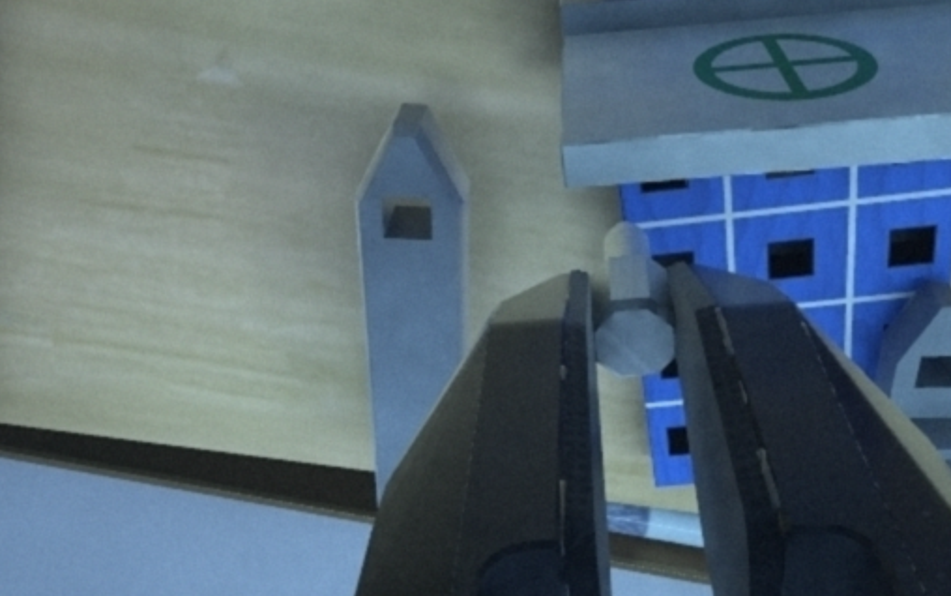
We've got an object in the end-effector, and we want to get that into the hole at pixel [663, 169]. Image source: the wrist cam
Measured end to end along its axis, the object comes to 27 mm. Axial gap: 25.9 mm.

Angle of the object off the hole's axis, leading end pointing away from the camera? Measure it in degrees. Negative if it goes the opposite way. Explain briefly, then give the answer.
If it were straight, the object would be seen about 33° from end-on
It's seen about 28° from end-on
Its rear end leans 33 - 28 = 5° nearer to the camera, so its leading end points further from the camera
Answer: 5
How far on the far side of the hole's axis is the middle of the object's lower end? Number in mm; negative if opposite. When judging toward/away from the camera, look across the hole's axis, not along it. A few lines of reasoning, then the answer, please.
Leading end at (625,233), hole at (663,169)
Gap along the axis ≈ 25.9 mm
Pushed straight in, it lands at (617,152)
Its miss has a component of 23.9 px nearer to the camera
Scale that way ≈ 5.07 px/mm
Offset = 23.9 / 5.07 = 4.7 mm
Answer: -4.7
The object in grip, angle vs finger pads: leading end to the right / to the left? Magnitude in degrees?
2 degrees right
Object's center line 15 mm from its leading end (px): (630,288)
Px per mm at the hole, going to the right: 5.7
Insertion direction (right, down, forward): [0.01, -0.48, 0.88]
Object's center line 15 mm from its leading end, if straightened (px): (632,295)
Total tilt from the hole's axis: 5 degrees
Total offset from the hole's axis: 8.8 mm
